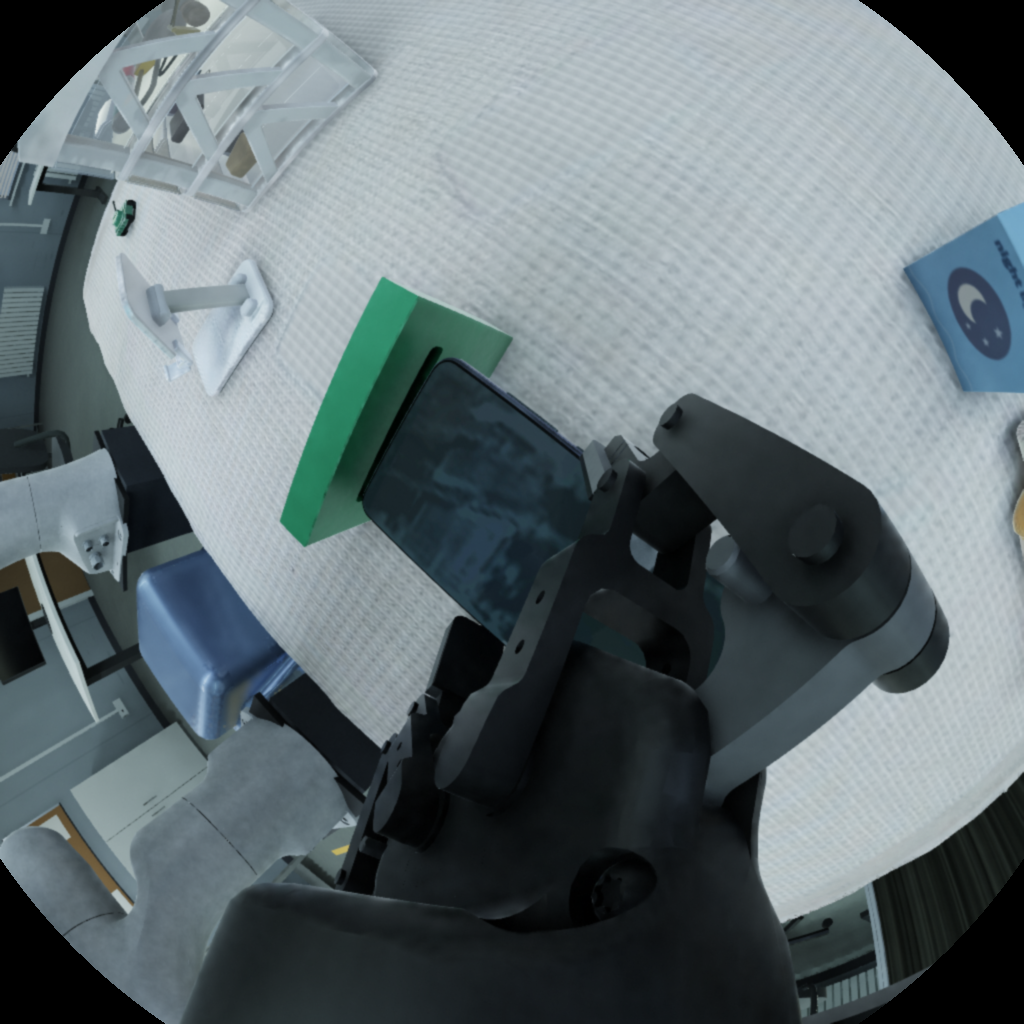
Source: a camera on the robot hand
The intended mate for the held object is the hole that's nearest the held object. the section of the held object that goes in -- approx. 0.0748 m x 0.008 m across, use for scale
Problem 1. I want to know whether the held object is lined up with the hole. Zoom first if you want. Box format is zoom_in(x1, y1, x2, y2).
zoom_in(290, 170, 680, 560)
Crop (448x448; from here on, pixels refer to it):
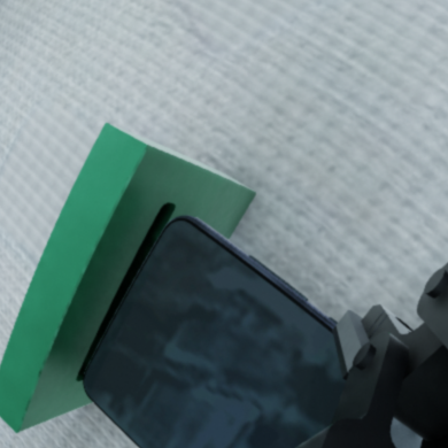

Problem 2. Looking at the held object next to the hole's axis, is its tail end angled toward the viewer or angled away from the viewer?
Toward

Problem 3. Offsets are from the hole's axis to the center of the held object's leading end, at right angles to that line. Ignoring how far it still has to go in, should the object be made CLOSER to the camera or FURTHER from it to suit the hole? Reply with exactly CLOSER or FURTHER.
FURTHER

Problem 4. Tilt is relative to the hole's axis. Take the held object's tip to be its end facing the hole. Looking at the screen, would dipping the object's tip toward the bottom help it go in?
Yes

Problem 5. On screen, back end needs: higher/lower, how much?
Higher, 3°
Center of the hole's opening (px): x=121, y=297
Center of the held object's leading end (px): x=124, y=301
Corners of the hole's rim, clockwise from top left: x=164, y=201, x=177, y=204, x=88, y=378, x=74, y=383
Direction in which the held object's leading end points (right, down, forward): [-0.75, -0.64, 0.18]
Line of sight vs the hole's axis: 63 degrees
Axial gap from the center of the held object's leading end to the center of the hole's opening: 6 mm
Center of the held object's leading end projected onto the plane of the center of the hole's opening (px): x=113, y=292
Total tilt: 4 degrees
